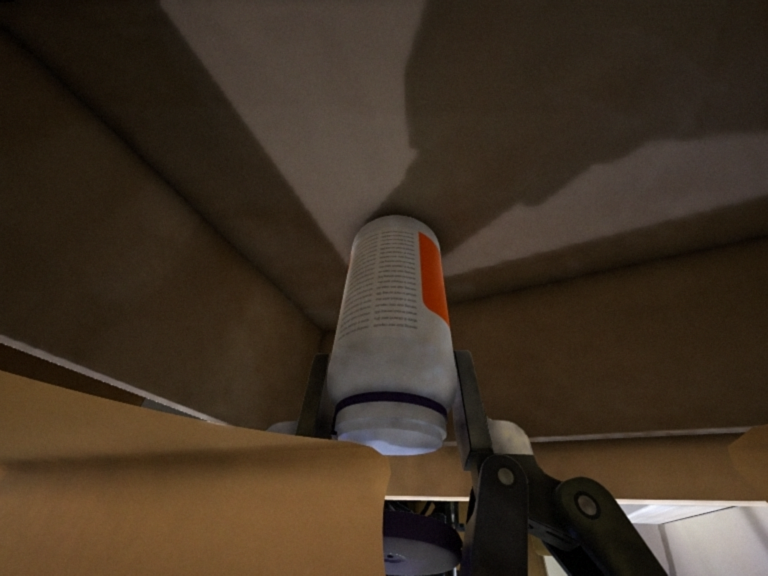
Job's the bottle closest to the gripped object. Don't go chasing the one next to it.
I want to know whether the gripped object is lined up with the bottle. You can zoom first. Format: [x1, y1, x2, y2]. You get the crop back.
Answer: [290, 386, 480, 576]
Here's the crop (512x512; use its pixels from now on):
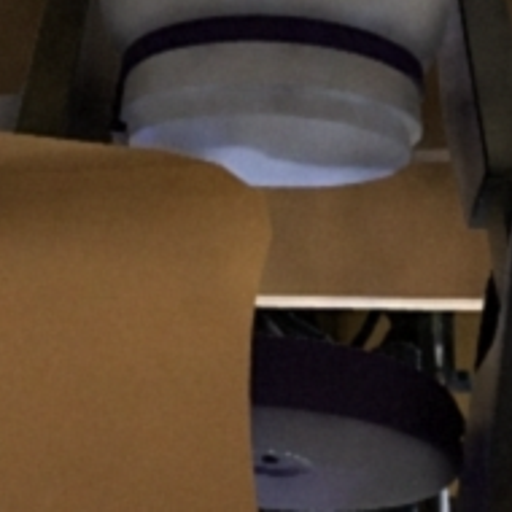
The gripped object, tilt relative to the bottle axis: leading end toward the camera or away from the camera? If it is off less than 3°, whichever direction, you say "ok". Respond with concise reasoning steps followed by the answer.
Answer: If it were straight, the gripped object would be seen about 90° from end-on
It's seen about 76° from end-on
Its tail end leans 90 - 76 = 14° toward the camera, so its leading end points away from the camera
Final answer: away
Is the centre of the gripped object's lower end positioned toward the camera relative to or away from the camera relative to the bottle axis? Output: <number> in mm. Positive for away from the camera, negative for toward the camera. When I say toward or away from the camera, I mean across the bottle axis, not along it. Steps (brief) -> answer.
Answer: Leading end at (268, 402), bottle at (268, 156)
Gap along the axis ≈ 22.8 mm
Pushed straight on, it lands at (275, 163)
Its miss has a component of 6.2 px away from the camera
Scale that way ≈ 1.99 px/mm
Offset = 6.2 / 1.99 = 3.1 mm
Final answer: 3.1
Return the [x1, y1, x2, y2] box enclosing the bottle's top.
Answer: [129, 114, 412, 189]
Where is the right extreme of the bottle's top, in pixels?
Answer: (412, 165)
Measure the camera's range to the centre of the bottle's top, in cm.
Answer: 10.7 cm
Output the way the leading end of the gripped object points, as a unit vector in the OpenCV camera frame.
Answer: [0.06, -0.56, 0.82]
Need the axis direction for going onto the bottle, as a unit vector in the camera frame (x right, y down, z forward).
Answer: [0.05, -0.74, 0.67]
